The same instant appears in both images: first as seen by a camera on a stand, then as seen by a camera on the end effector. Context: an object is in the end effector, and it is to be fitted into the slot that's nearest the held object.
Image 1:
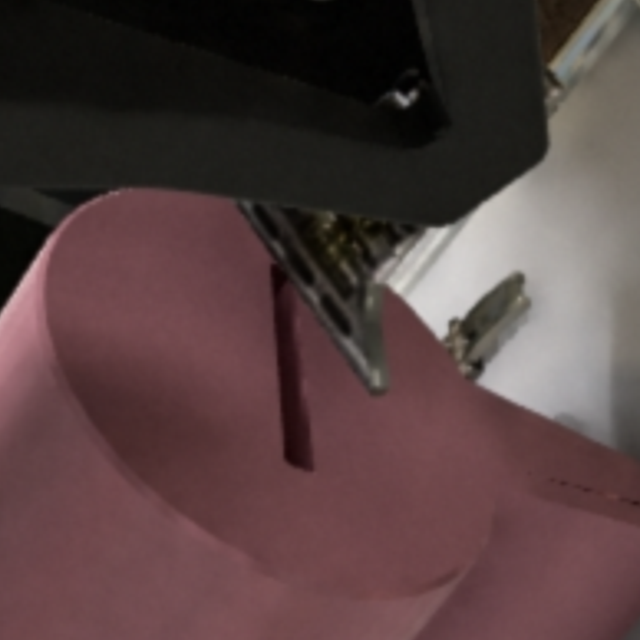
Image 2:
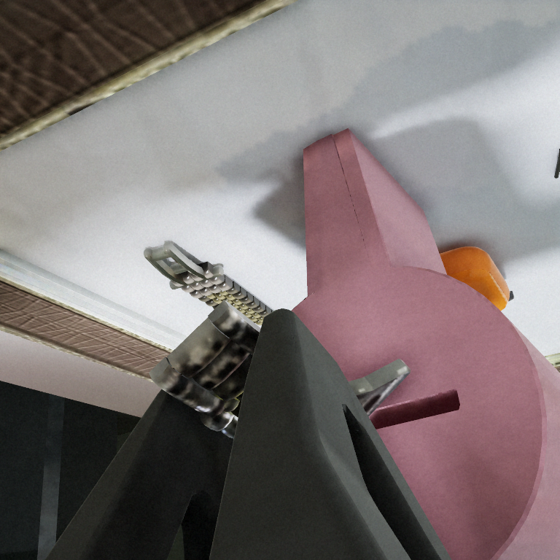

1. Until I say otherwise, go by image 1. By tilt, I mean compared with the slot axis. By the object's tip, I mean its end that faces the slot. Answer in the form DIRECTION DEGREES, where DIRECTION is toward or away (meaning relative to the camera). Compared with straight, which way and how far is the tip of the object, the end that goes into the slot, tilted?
toward 7

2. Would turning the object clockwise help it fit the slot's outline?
Yes.

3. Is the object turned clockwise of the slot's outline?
No.

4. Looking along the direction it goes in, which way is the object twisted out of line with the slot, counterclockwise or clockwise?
It's twisted 32° counterclockwise out of line.

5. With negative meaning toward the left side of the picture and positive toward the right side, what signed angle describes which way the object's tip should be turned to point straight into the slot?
+5°

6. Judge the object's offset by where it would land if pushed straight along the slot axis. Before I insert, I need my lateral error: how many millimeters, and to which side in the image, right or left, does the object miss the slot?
4 mm, left

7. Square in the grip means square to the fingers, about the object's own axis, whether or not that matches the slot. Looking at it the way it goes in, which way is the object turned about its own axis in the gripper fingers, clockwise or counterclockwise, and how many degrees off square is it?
19° counterclockwise
